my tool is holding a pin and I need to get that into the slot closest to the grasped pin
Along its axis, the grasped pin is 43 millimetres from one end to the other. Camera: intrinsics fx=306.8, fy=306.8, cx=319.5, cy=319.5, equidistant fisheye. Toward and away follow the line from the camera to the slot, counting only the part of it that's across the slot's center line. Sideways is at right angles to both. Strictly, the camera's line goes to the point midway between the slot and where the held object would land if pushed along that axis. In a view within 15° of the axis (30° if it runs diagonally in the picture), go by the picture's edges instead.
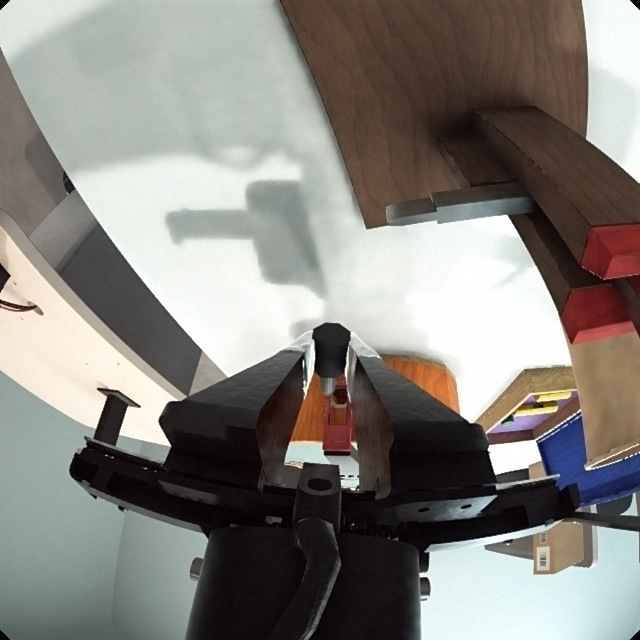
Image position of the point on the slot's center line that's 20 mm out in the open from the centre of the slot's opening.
(331, 391)

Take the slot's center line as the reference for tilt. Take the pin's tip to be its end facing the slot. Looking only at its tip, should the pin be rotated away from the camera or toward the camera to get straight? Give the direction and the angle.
Away from the camera, 3°

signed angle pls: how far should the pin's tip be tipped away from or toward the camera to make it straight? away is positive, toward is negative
+3°

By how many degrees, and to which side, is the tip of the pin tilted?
19° to the left

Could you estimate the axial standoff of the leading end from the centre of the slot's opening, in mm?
22.9 mm

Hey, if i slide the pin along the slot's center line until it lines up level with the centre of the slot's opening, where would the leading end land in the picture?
(335, 407)

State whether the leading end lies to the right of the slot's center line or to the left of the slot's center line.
Left

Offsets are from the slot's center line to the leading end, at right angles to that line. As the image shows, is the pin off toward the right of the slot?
No

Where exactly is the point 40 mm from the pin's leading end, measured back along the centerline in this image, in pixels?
(331, 338)

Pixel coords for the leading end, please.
(327, 392)

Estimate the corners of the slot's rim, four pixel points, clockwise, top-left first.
(331, 387), (347, 386), (346, 424), (328, 424)

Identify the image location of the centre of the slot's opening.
(338, 405)

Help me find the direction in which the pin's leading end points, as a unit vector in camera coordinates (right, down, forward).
[-0.03, 0.76, 0.64]

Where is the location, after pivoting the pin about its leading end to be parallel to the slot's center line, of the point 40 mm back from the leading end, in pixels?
(305, 353)
